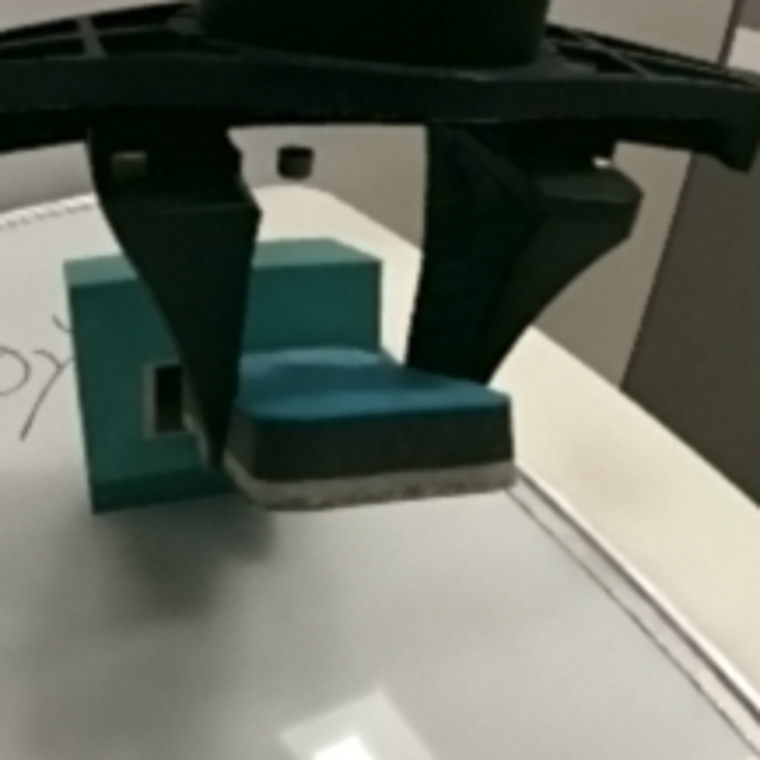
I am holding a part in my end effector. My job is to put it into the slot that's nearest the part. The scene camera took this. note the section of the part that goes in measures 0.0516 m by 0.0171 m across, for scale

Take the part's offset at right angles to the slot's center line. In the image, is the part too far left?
No
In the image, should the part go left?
Yes
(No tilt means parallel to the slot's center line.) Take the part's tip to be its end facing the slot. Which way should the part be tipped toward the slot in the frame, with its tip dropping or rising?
rising
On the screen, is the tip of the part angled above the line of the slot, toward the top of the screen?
No
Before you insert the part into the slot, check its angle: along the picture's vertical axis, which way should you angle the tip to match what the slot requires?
Up
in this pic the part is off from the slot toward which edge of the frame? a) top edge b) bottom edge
a
